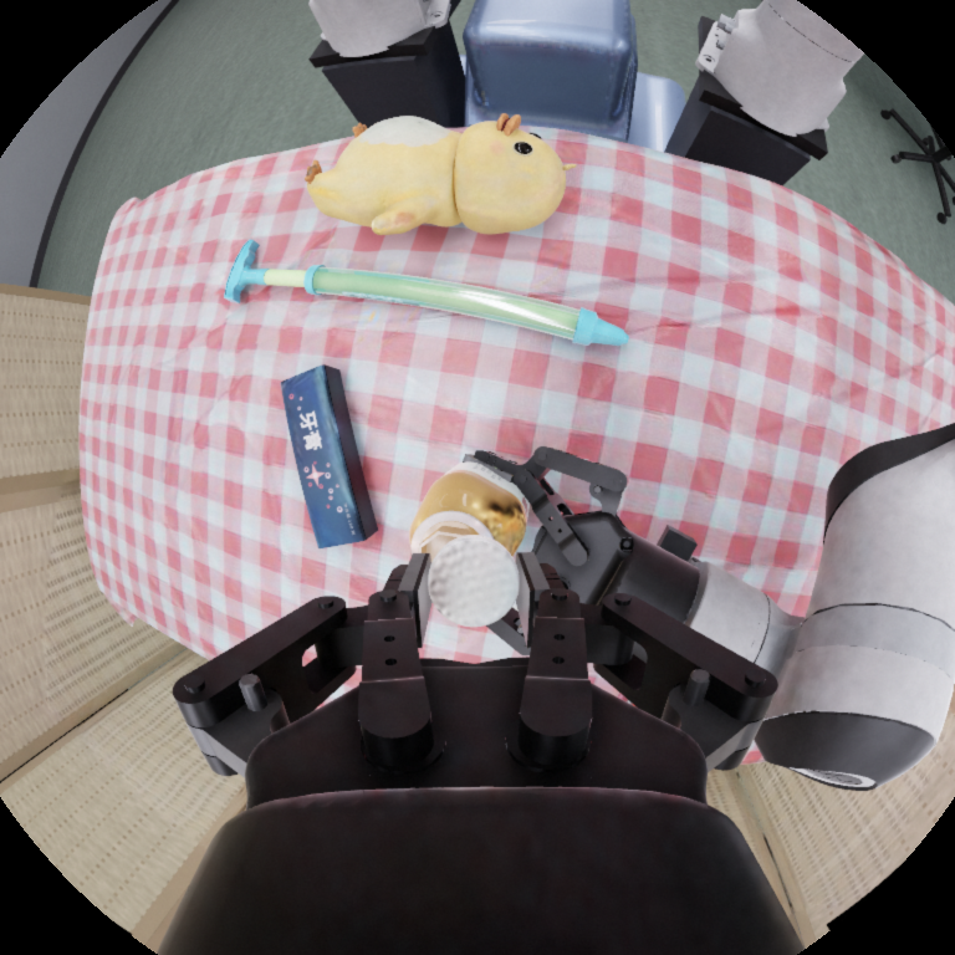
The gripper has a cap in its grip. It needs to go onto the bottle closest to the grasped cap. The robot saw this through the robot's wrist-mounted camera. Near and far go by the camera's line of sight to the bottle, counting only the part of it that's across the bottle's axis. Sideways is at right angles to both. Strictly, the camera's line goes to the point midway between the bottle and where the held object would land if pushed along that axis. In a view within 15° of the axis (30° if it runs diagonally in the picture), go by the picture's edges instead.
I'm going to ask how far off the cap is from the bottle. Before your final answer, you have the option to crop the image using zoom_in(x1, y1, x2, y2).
zoom_in(370, 480, 560, 670)
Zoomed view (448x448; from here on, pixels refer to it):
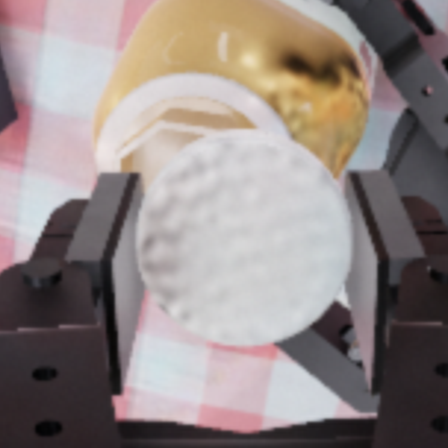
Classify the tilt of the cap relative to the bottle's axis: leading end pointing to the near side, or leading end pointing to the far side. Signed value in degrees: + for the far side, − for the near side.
16
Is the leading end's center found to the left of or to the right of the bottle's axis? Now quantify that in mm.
Right, 13 mm
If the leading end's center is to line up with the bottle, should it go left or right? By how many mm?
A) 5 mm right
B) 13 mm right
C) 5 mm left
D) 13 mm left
D
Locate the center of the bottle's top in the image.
(183, 194)
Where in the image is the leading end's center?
(244, 230)
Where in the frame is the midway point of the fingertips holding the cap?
(244, 238)
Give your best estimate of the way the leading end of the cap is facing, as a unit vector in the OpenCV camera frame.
[-0.01, 0.07, 1.00]
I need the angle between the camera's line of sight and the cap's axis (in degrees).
10°
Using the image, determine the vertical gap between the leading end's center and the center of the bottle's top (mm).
14 mm
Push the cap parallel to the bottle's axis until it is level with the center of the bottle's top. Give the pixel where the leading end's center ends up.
(256, 200)
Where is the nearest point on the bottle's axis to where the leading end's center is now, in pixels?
(165, 223)
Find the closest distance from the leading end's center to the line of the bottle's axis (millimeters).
14 mm
